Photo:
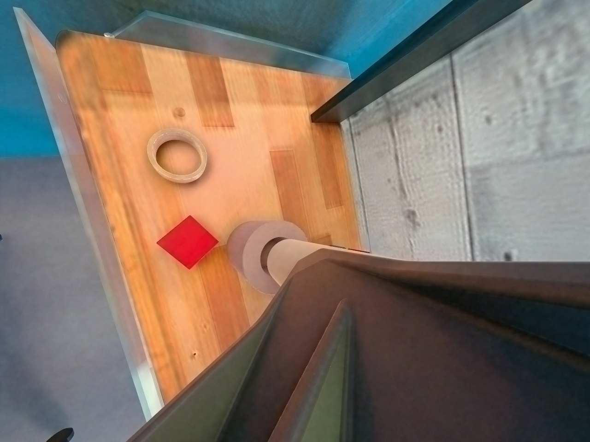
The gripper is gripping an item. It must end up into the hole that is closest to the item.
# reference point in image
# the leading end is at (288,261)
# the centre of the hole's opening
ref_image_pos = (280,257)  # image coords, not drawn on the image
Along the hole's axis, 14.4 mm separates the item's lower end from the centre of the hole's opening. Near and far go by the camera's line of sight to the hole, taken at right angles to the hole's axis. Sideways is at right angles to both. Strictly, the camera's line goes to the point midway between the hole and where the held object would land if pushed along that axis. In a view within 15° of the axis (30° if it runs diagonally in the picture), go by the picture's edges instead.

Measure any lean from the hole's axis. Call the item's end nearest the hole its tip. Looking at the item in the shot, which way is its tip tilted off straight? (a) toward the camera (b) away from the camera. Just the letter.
b
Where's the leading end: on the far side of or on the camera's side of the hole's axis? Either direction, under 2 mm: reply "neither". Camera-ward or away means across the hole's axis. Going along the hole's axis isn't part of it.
neither
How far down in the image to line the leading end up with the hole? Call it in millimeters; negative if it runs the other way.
0
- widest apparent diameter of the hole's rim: 42 px
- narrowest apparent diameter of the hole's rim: 37 px
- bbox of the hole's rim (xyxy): [260, 236, 297, 278]
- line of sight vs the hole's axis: 27 degrees
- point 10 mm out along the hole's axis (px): (286,259)
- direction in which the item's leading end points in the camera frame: [-0.34, 0.03, 0.94]
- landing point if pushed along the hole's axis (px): (279,257)
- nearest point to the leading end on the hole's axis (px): (289,261)
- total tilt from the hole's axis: 9 degrees
